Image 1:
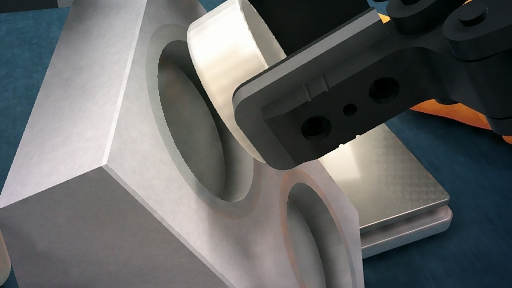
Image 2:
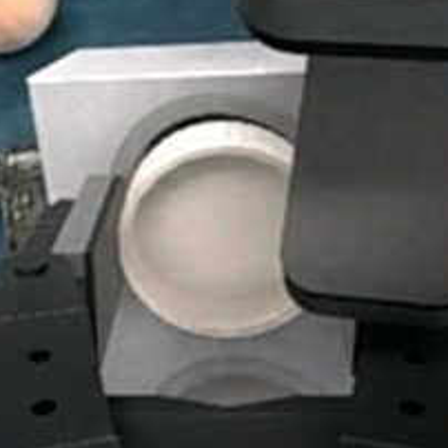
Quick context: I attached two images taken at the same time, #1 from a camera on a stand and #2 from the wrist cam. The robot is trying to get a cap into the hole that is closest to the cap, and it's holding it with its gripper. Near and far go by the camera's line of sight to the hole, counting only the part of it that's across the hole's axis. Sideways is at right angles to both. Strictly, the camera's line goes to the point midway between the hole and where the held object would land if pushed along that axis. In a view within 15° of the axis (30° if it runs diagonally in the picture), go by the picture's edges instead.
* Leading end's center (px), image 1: (227, 95)
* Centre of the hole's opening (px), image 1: (209, 120)
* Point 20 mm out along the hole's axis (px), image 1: (277, 91)
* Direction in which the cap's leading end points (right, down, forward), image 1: [-0.85, 0.47, 0.22]
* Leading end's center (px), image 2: (226, 211)
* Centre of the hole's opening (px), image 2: (224, 211)
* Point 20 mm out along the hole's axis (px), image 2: (201, 253)
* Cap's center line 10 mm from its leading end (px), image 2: (225, 232)
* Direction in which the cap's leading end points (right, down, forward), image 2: [0.01, -0.32, 0.95]
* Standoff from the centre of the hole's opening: 7.3 mm
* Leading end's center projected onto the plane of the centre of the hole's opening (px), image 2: (233, 197)
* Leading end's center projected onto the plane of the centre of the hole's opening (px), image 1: (203, 106)
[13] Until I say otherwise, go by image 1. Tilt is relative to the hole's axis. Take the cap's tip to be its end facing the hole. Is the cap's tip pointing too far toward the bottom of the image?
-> Yes
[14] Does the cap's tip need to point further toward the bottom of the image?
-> No
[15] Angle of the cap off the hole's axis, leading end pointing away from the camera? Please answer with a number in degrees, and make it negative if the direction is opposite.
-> -10.3
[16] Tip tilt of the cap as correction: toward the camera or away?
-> As correction, the tip should be tilted 10.3° away from the camera.
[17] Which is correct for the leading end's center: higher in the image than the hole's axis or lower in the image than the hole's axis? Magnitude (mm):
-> 3.9 mm higher
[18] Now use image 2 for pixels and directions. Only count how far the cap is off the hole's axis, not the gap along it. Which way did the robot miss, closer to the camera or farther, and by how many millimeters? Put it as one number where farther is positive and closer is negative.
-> -3.9 mm
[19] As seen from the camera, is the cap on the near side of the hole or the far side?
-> near
